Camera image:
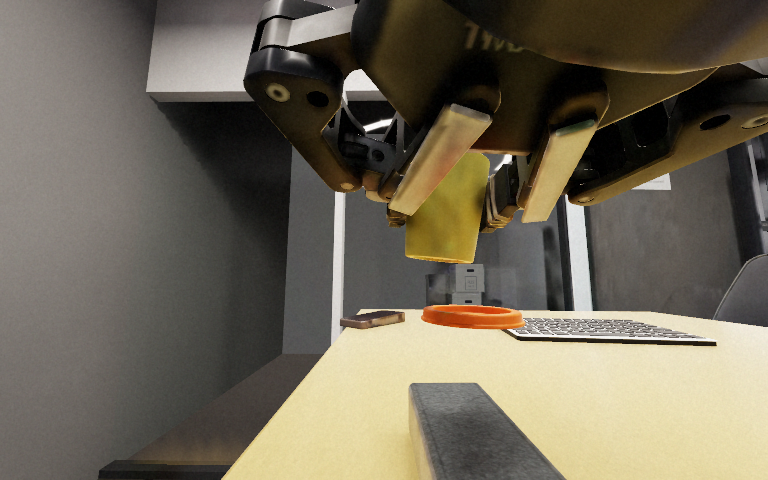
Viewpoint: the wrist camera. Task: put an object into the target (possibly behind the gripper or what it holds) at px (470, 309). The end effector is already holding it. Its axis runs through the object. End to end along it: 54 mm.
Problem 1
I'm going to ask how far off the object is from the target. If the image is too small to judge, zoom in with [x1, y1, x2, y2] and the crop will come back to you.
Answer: [330, 110, 580, 360]
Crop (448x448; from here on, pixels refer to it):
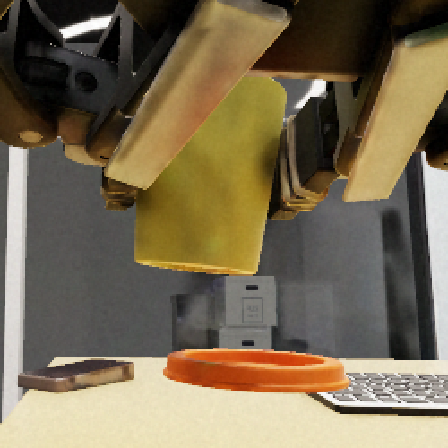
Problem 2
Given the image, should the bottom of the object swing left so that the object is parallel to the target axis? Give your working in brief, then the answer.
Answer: Bottom at (194, 268)
30 mm back along its center line: (203, 171)
If it were straight, that would be at (192, 171)
The difference has a component of 10.4 px right
At about 3.31 px/mm, that's 10.4 / 3.31 = 3.1 mm
Its top leans asin(3.1 / 30) = 6° that way, so its bottom points left
Answer: No
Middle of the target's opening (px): (252, 357)
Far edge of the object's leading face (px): (197, 272)
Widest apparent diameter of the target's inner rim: 139 px
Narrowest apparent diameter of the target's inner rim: 14 px
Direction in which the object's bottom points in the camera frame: [-0.11, 0.99, -0.11]
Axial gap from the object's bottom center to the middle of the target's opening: 26.1 mm
